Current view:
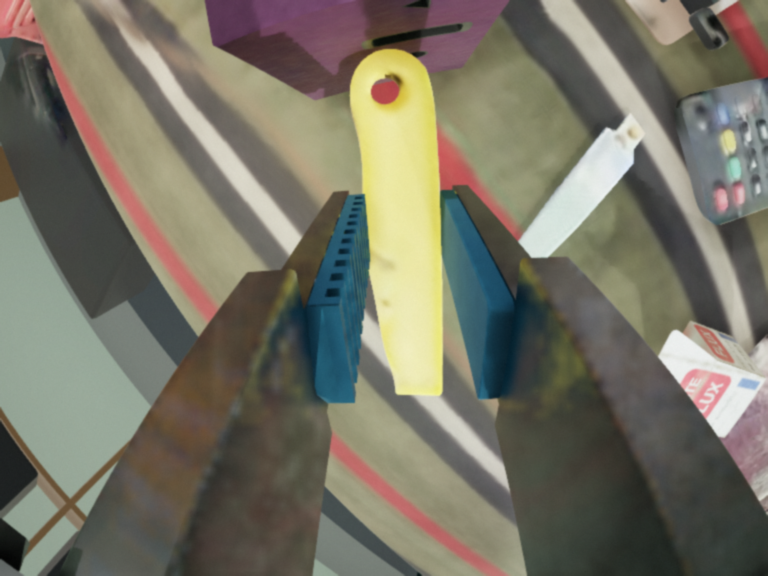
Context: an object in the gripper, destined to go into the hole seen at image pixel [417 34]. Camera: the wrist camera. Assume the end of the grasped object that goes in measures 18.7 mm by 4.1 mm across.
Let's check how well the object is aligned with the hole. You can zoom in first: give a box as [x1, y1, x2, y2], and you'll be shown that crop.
[180, 0, 590, 410]
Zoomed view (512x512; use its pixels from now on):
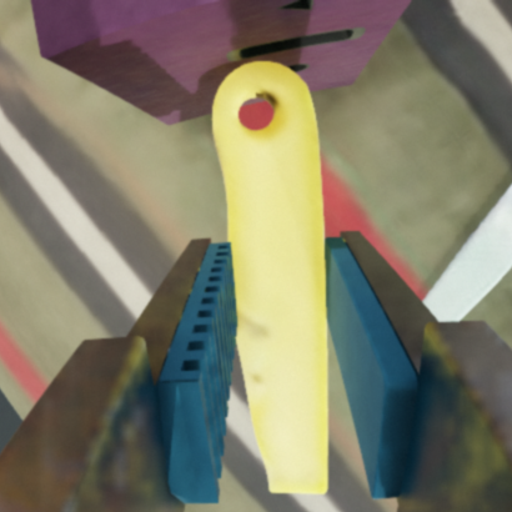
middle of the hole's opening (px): (296, 43)
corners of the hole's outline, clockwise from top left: (237, 50), (355, 28), (350, 39), (240, 59)
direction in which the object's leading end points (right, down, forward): [-0.10, -0.94, -0.33]
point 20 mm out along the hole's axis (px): (322, 147)
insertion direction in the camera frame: [-0.22, -0.92, -0.32]
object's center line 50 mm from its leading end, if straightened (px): (317, 319)
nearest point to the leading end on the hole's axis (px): (298, 50)
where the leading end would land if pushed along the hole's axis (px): (256, 55)
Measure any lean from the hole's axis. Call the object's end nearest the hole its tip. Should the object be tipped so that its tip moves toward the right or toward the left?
Its tip should move toward the left.
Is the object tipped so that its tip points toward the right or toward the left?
Its tip points toward the right.
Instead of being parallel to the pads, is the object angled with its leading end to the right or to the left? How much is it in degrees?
left, 1.9 deg
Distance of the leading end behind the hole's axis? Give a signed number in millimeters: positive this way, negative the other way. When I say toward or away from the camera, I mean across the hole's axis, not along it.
2
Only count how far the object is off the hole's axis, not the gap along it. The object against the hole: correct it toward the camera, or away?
toward the camera
